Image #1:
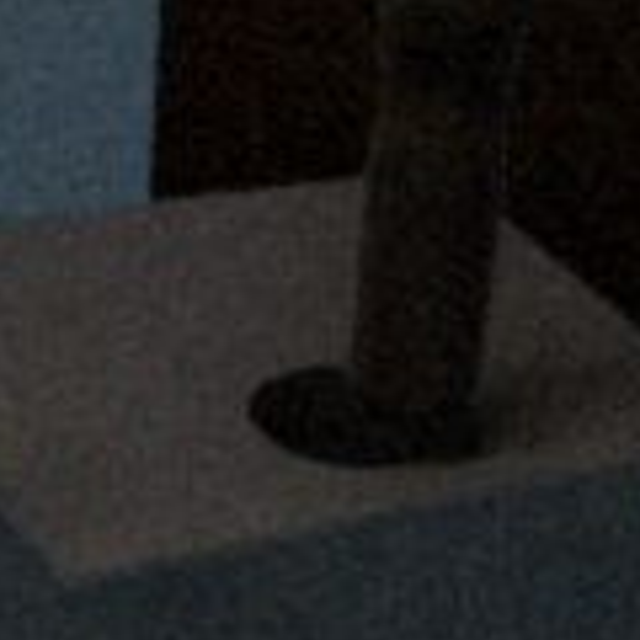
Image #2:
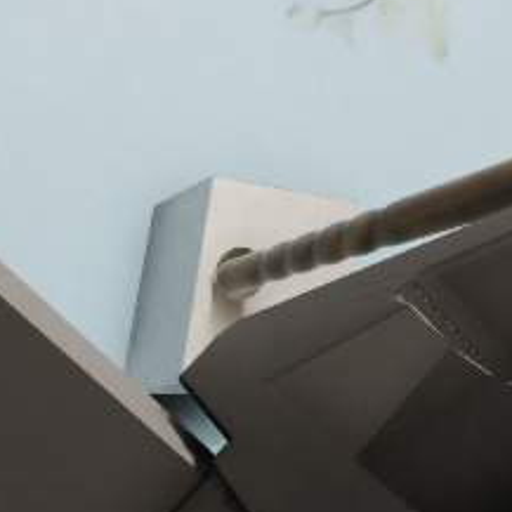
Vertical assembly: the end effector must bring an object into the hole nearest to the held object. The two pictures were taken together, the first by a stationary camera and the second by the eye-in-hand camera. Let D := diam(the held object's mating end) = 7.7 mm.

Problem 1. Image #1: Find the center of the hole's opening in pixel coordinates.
(355, 415)
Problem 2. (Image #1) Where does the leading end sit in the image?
(411, 401)
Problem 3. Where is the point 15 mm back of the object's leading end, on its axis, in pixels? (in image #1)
(436, 167)
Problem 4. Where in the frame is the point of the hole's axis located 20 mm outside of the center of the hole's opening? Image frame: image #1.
(381, 102)
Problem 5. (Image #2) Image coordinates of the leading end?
(231, 277)
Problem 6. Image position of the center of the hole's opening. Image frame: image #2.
(240, 273)
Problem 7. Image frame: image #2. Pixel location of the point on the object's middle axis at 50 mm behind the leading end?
(346, 239)
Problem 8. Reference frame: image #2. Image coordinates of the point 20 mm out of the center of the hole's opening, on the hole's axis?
(282, 259)
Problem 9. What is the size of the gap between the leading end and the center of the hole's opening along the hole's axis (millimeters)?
2 mm
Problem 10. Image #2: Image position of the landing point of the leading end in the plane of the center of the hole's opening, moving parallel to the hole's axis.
(226, 279)
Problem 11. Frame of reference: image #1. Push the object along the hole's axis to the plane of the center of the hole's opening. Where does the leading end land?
(407, 436)
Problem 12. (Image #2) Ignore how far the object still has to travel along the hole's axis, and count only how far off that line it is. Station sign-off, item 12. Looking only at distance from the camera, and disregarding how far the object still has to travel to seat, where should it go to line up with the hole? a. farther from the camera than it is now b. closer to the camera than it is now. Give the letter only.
a
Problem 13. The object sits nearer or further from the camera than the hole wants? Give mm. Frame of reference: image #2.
Nearer, 4 mm.
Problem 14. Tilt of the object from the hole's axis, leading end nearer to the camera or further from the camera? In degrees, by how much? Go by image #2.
further, 1 degree
